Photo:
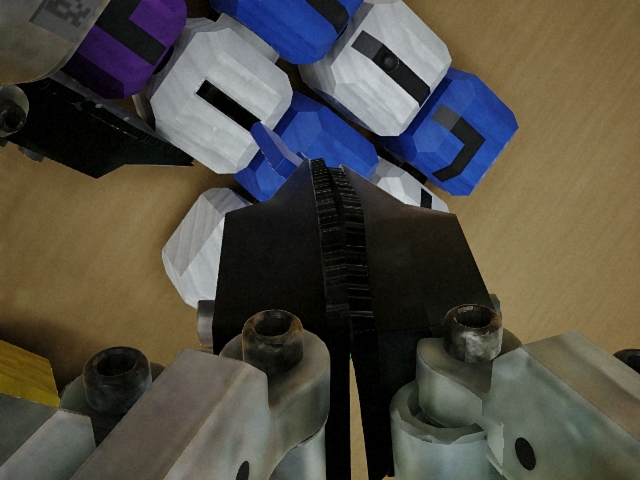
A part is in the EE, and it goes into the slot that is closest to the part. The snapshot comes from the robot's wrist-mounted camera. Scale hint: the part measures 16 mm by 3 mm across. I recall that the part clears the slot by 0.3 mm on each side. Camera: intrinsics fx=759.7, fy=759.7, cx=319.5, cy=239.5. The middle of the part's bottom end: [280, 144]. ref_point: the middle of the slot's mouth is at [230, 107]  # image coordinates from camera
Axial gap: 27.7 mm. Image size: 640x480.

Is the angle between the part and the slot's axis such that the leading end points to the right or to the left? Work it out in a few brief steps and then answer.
Leading end at [280, 144]
10 mm back along its center line: [294, 162]
If it were straight, that would be at [301, 158]
The difference has a component of 6.9 px to the left
At about 4.92 px/mm, that's 6.9 / 4.92 = 1.4 mm
Its back end leans asin(1.4 / 10) = 8° that way, so its leading end points to the right
So: right

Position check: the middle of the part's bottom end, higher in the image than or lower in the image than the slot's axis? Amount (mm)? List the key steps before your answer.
Leading end at [280, 144], slot at [230, 107]
Gap along the axis ≈ 27.7 mm
Pushed straight in, it lands at [234, 112]
Its miss has a component of 5.1 px toward the bottom of the picture
Scale that way ≈ 4.31 px/mm
Offset = 5.1 / 4.31 = 1.2 mm
So: 1.2 mm lower

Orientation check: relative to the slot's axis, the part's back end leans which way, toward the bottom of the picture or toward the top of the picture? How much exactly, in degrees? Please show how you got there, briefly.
Leading end at [280, 144]
10 mm back along its center line: [294, 162]
If it were straight, that would be at [301, 158]
The difference has a component of 3.6 px toward the bottom of the picture
At about 5.09 px/mm, that's 3.6 / 5.09 = 0.7 mm
Its back end leans asin(0.7 / 10) = 4° that way, so its leading end points toward the top of the picture
So: 4° down
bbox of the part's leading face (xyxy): [248, 118, 311, 168]
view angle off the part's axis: 25°
